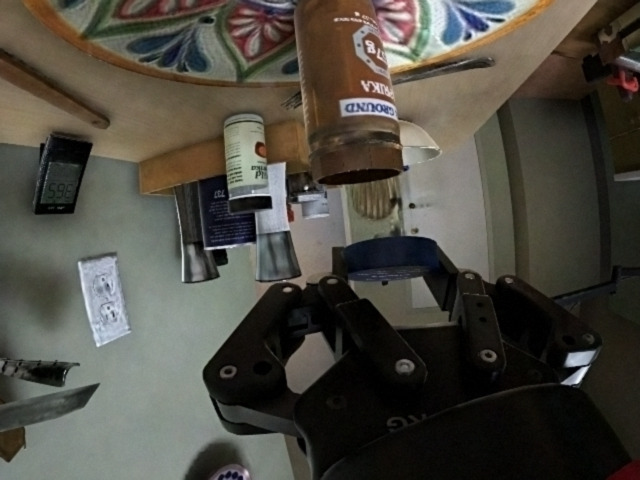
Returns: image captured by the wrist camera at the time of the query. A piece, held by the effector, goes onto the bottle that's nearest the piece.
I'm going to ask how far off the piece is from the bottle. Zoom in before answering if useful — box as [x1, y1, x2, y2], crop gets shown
[250, 140, 460, 350]
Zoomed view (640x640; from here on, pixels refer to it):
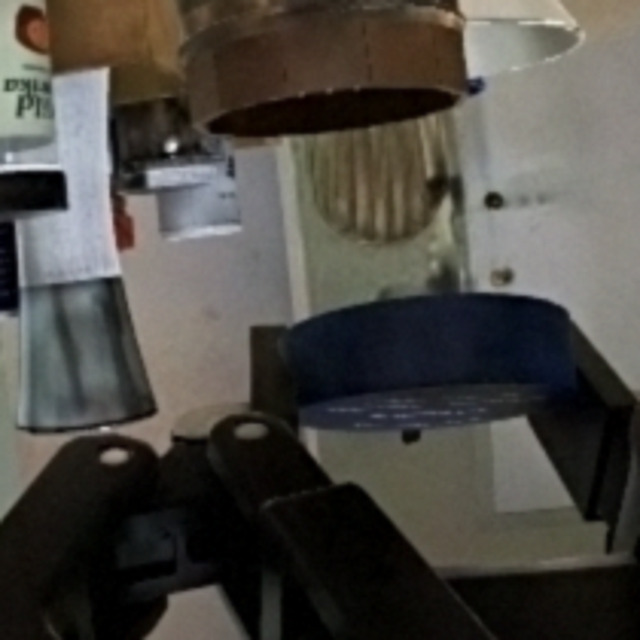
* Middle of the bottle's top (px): (331, 116)
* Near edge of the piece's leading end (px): (427, 294)
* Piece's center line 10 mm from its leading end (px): (429, 390)
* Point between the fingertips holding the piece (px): (408, 364)
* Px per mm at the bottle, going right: 6.2
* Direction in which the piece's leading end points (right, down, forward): [-0.03, -0.96, 0.27]
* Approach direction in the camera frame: [-0.11, -0.99, -0.05]
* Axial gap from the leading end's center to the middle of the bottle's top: 37.3 mm
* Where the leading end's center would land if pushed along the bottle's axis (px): (400, 117)
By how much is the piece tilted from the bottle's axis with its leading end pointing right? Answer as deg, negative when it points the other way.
1
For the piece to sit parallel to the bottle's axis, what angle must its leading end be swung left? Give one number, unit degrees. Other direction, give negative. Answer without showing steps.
1
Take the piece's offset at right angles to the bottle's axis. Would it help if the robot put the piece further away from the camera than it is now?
No
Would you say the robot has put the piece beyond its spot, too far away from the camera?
Yes
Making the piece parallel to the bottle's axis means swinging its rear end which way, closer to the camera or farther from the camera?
Farther
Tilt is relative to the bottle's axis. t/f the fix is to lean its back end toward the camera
false
